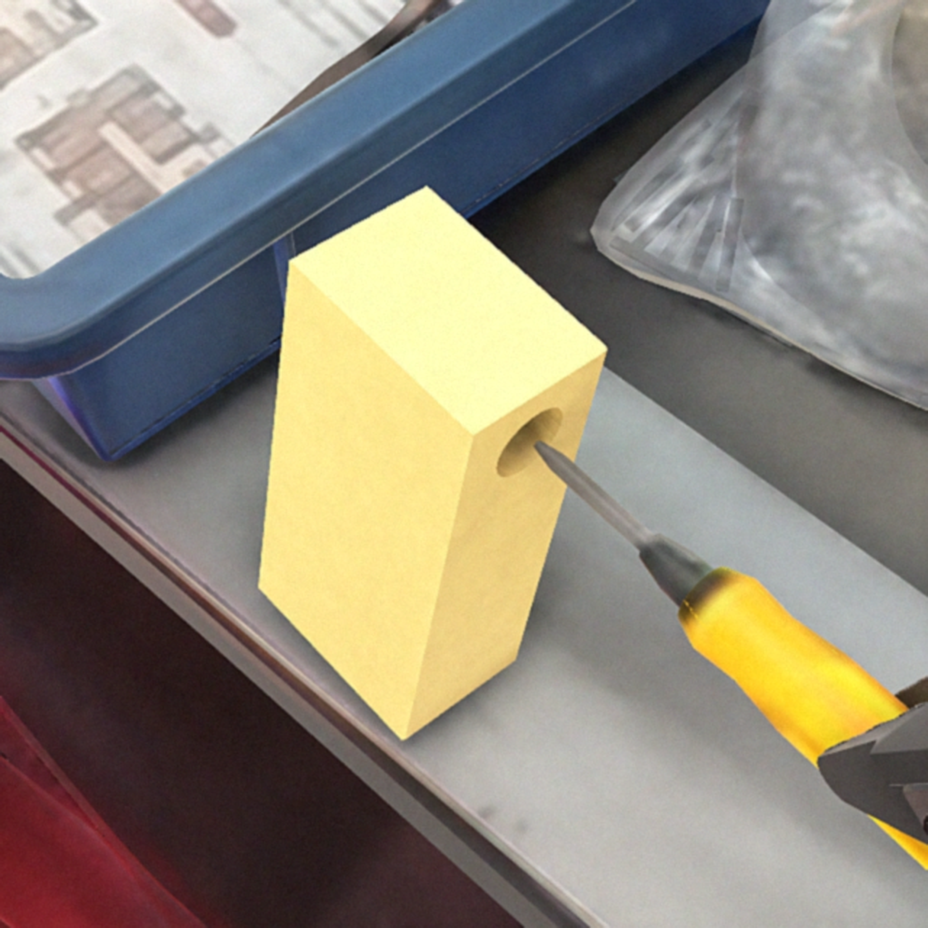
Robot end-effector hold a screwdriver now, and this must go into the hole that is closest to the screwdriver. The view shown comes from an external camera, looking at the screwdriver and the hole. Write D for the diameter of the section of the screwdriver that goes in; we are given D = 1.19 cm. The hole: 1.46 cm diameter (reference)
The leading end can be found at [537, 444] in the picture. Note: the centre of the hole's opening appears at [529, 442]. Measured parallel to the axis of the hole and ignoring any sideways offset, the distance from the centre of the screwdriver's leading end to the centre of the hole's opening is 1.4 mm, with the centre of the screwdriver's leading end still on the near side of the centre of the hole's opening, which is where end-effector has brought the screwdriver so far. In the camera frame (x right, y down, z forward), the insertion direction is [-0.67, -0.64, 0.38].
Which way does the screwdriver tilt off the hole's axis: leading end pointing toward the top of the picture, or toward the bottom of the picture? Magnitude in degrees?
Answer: down, 1°
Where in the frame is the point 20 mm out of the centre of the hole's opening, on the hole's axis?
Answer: [615, 523]
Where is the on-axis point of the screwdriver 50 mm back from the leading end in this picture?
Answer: [760, 645]
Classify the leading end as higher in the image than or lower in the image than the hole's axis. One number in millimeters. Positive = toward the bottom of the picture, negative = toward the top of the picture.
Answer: -0.7
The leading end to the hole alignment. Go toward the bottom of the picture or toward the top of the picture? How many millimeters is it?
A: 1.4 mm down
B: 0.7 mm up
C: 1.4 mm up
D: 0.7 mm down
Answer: D
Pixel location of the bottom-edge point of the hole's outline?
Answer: [498, 475]
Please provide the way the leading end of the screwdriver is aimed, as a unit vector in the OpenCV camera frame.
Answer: [-0.65, -0.61, 0.45]
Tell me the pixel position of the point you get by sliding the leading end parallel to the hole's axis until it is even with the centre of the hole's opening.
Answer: [531, 438]
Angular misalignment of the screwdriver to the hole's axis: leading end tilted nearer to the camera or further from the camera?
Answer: further
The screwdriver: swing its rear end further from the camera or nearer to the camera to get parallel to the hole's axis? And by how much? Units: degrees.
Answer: further, 4°
